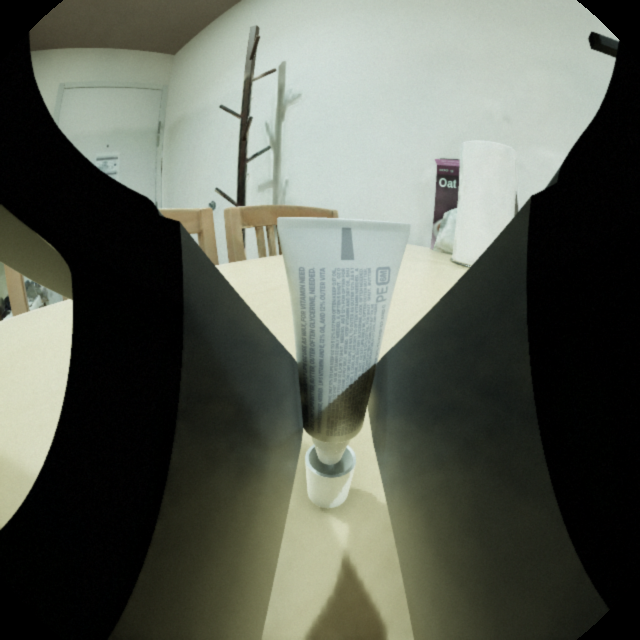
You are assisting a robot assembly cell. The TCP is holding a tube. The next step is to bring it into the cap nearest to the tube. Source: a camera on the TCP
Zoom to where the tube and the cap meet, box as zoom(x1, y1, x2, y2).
zoom(230, 370, 390, 530)
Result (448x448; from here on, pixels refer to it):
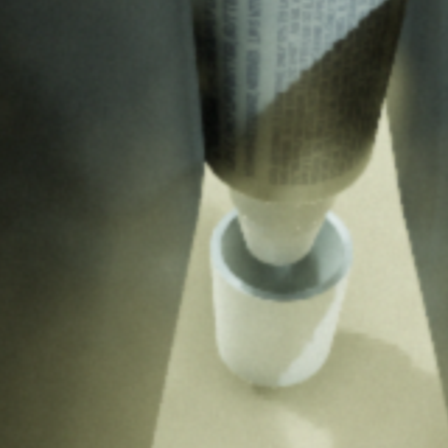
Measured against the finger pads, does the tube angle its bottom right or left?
left
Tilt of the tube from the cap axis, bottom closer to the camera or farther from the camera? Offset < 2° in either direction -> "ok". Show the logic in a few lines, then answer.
If it were straight, the tube would be seen about 41° from end-on
It's seen about 37° from end-on
Its top leans 41 - 37 = 4° closer to the camera, so its bottom points farther from the camera
So: farther
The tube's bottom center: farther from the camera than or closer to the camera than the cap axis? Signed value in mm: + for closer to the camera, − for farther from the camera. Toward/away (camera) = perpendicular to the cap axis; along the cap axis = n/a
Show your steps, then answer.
Bottom at (278, 242), cap at (282, 246)
Gap along the axis ≈ 0.9 mm
Pushed straight in, it lands at (278, 247)
Its miss has a component of 1.7 px closer to the camera
Scale that way ≈ 6.99 px/mm
Offset = 1.7 / 6.99 = 0.2 mm
So: +0.2
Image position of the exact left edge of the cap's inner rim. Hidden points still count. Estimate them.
(221, 240)
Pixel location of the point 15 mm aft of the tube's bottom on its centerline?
(287, 146)
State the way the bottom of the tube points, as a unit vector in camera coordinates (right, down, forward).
[-0.03, 0.90, 0.44]
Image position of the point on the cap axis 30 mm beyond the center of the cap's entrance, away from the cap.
(304, 10)
